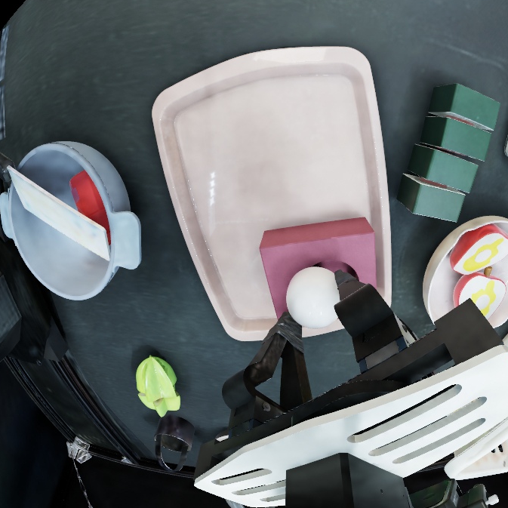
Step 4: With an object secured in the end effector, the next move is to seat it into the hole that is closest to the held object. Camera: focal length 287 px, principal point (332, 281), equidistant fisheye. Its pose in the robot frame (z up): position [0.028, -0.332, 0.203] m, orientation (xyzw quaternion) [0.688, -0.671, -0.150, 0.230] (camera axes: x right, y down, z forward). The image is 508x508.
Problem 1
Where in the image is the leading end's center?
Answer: (316, 292)

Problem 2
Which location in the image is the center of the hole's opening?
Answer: (330, 286)

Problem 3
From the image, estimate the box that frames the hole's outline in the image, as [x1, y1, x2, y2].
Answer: [301, 260, 359, 309]

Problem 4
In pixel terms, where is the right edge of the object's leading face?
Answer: (344, 290)

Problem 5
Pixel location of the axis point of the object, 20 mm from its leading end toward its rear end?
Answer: (314, 306)

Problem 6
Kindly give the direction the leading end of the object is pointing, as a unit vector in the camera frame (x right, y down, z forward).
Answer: [0.02, -0.40, 0.92]

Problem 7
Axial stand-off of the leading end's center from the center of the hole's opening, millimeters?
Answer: 7 mm

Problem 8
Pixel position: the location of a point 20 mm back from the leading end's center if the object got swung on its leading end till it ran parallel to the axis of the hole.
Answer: (318, 310)

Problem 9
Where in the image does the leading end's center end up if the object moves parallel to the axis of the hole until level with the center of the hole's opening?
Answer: (315, 287)

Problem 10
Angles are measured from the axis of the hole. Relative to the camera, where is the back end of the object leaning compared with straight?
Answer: Toward the camera

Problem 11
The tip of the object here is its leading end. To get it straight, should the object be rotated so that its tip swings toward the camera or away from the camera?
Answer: Toward the camera

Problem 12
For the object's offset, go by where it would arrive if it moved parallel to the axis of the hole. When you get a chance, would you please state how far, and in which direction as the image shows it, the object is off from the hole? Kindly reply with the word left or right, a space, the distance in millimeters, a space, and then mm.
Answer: left 10 mm

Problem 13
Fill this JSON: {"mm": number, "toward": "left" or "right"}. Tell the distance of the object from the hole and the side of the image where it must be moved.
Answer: {"mm": 10, "toward": "right"}

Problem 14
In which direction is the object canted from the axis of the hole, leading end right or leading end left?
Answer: right

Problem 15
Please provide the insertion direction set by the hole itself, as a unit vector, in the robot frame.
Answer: [0.00, 0.00, -1.00]

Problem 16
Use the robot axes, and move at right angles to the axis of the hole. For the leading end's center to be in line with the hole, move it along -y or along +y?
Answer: -y

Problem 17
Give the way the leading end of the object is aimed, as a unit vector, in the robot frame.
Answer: [-0.13, -0.12, -0.98]
